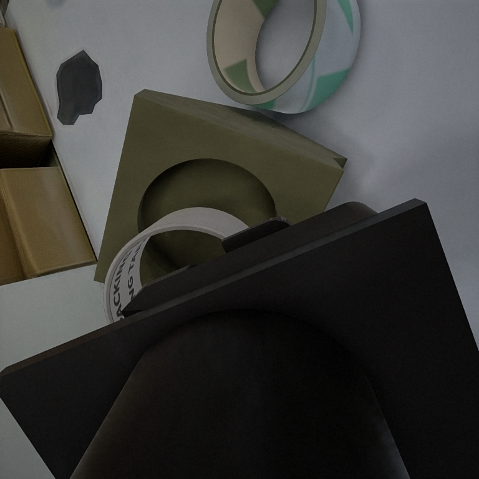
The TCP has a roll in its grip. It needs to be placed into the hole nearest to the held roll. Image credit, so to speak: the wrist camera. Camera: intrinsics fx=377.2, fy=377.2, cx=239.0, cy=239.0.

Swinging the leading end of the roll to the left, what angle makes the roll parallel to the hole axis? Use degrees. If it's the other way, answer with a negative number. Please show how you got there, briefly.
Leading end at [201, 275]
10 mm back along its center line: [198, 280]
If it were straight, that would be at [200, 284]
The difference has a component of 2.1 px to the left
At about 1.73 px/mm, that's 2.1 / 1.73 = 1.2 mm
Its rear end leans asin(1.2 / 10) = 7° that way, so its leading end points to the right
=> 7
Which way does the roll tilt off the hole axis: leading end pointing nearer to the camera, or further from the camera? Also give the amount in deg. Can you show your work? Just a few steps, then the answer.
Leading end at [201, 275]
10 mm back along its center line: [198, 280]
If it were straight, that would be at [200, 284]
The difference has a component of 3.3 px nearer to the camera
At about 1.43 px/mm, that's 3.3 / 1.43 = 2.3 mm
Its rear end leans asin(2.3 / 10) = 13° that way, so its leading end points further from the camera
=> further, 13 deg
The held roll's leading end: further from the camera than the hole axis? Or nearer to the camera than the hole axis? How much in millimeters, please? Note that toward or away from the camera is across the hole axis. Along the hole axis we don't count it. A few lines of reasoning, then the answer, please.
Leading end at [201, 275], hole at [208, 227]
Gap along the axis ≈ 11.5 mm
Pushed straight in, it lands at [202, 265]
Its miss has a component of 38.1 px further from the camera
Scale that way ≈ 1.42 px/mm
Offset = 38.1 / 1.42 = 26.8 mm
=> further, 26.8 mm
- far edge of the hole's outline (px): [202, 284]
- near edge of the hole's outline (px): [215, 158]
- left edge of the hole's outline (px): [137, 219]
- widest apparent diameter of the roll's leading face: 137 px
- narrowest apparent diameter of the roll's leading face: 128 px
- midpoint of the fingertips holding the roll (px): [260, 273]
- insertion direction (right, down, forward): [-0.03, -0.47, 0.88]
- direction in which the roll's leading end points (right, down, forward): [0.06, -0.24, 0.97]
